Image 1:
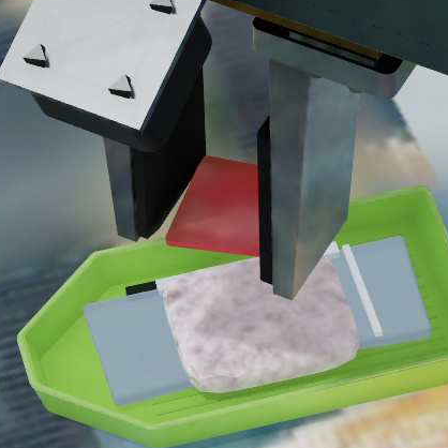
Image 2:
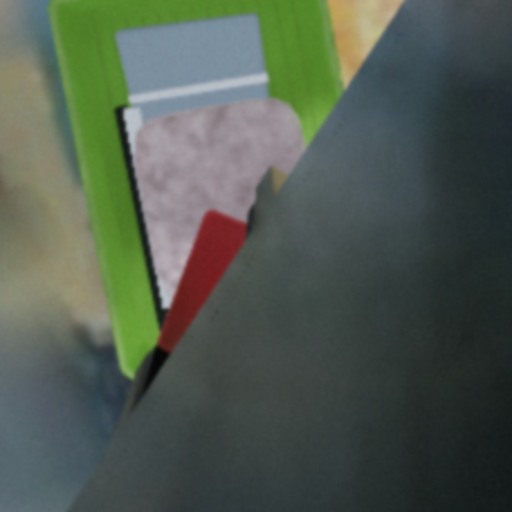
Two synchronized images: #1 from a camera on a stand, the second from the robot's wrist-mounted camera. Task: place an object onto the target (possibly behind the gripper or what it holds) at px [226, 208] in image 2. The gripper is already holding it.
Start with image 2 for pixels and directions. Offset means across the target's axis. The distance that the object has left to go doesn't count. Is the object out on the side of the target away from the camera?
Yes
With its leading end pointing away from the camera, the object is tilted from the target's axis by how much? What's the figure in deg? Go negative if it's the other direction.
1.4
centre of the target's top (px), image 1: (259, 306)
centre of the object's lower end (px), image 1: (239, 214)
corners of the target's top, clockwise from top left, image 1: (164, 274), (320, 241), (356, 339), (197, 374)
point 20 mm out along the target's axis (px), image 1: (256, 238)
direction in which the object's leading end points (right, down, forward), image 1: [-0.01, 0.67, 0.74]
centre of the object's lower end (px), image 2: (258, 307)
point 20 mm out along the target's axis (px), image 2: (216, 248)
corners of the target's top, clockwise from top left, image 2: (131, 132), (290, 107), (321, 284), (166, 304)
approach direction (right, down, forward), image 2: [0.14, -0.18, 0.97]
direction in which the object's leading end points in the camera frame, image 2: [0.14, -0.15, 0.98]
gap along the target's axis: 34.8 mm
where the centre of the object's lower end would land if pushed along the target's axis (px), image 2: (267, 227)
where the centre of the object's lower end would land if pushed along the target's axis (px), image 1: (246, 334)
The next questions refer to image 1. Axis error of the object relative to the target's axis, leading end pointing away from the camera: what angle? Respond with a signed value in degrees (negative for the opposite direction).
0.1
